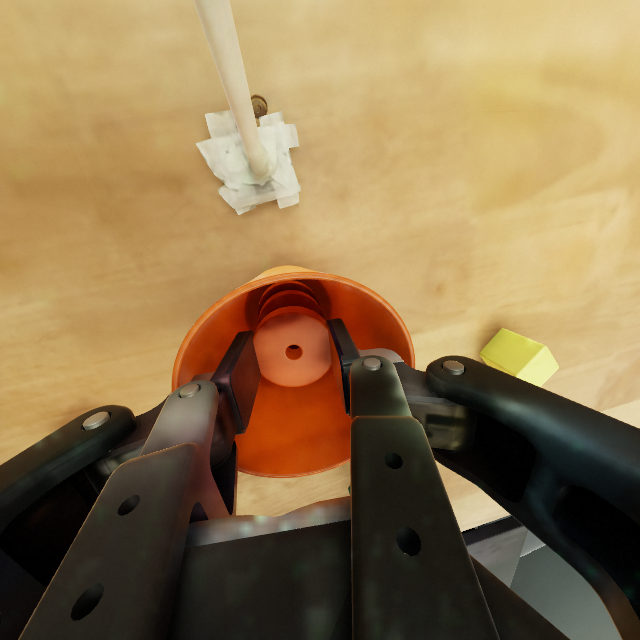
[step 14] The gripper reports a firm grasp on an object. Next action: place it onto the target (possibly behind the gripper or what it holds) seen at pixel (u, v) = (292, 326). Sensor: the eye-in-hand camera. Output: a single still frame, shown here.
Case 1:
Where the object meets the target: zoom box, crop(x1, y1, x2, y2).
crop(240, 260, 360, 380)
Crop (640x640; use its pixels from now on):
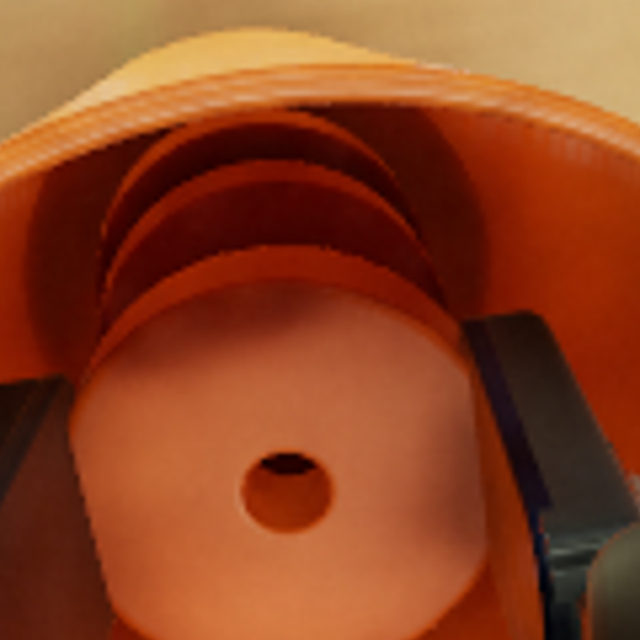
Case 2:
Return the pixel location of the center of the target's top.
[279, 353]
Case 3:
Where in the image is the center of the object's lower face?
[288, 439]
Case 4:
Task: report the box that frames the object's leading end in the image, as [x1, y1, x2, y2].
[77, 242, 494, 615]
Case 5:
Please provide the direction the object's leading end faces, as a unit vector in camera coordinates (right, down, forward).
[-0.09, -0.36, 0.93]
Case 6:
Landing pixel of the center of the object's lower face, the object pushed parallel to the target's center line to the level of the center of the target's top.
[272, 353]
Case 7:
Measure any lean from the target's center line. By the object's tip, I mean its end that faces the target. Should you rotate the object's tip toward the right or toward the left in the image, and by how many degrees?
Toward the left, 6°
